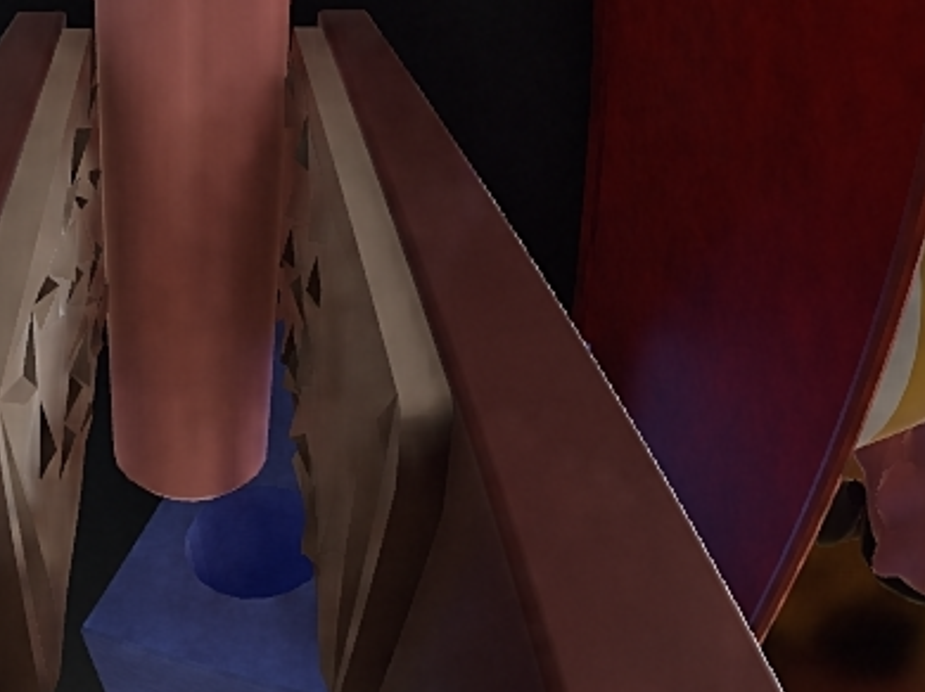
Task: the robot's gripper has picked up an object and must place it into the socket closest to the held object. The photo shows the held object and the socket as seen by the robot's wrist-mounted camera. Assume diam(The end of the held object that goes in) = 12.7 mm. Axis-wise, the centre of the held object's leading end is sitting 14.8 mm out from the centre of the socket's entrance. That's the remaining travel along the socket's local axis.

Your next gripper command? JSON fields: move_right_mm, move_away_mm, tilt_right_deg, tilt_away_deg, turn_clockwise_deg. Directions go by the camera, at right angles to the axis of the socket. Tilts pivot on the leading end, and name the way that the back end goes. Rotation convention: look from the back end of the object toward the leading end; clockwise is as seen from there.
{"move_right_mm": 4.8, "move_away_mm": 2.0, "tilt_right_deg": -8, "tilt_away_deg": -6, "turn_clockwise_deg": 0}

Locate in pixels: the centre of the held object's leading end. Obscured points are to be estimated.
[190, 461]

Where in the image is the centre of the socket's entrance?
[258, 540]

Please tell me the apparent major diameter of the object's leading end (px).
151 px

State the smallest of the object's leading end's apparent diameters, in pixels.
95 px

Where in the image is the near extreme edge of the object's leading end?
[198, 512]

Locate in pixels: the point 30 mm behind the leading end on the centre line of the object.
[192, 125]

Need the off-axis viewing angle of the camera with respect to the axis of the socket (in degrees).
38 deg

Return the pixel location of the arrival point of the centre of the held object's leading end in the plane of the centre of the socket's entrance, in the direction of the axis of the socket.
[210, 564]

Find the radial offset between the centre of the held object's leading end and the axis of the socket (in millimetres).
5.2 mm

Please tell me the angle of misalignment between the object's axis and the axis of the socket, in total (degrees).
10 deg
